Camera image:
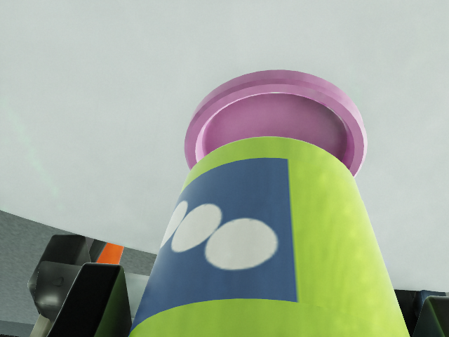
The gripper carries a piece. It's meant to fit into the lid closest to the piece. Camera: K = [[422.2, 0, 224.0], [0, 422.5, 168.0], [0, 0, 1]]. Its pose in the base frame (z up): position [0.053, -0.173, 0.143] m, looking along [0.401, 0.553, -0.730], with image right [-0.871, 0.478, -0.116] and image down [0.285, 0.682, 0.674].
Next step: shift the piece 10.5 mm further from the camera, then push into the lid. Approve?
Yes. It's already straight, so go ahead.

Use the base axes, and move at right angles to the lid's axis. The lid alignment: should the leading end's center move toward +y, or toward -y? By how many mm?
+y, 9.6 mm

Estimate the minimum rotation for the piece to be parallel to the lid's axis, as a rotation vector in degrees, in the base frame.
[0, 0, 0]

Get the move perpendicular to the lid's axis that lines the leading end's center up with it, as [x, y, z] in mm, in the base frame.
[4.1, 9.6, 0.0]

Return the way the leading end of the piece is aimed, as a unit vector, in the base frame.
[-0.01, 0.00, -1.00]

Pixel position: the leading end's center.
(267, 198)

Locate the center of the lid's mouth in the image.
(272, 156)

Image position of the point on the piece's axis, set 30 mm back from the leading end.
(259, 328)

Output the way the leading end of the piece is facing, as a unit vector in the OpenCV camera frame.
[0.12, -0.67, 0.73]

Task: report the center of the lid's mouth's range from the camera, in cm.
11.9 cm

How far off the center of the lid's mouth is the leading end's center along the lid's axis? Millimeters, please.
25.9 mm

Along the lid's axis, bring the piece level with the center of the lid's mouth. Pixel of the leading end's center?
(271, 126)
